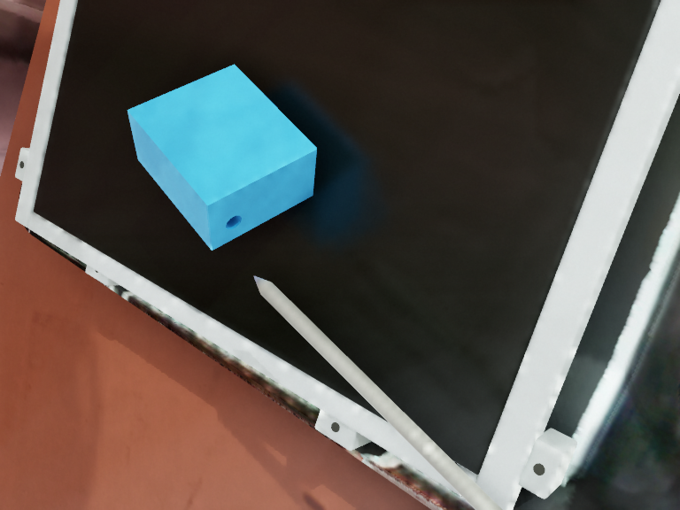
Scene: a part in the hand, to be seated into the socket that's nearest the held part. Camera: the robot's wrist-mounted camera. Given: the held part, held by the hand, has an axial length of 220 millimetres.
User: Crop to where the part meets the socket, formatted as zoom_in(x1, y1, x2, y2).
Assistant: zoom_in(160, 160, 360, 360)
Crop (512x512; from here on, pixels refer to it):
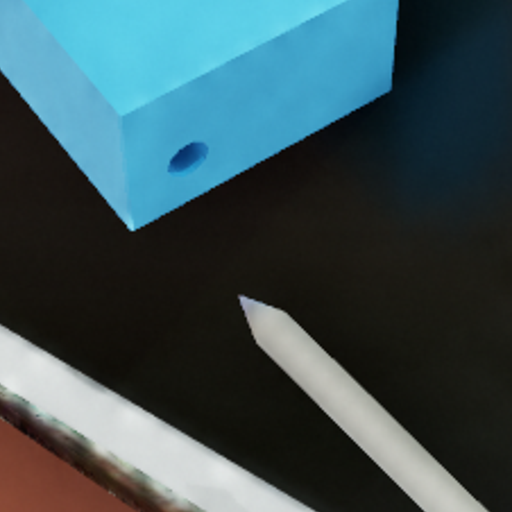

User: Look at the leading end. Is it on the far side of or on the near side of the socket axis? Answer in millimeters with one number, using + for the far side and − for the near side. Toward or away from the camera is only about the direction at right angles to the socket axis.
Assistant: -4

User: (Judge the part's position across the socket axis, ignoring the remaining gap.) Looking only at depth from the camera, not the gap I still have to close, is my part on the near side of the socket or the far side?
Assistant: It's on the near side.

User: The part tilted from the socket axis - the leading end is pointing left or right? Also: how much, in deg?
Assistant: 5 degrees left

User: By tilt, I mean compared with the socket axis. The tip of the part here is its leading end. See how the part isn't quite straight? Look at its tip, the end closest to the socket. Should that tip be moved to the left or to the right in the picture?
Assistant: Right
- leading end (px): x=237, y=294
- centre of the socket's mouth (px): x=188, y=159
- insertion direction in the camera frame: [-0.62, -0.67, 0.40]
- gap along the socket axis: 20 mm
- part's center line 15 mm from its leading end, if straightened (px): x=315, y=388
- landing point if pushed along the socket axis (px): x=139, y=175
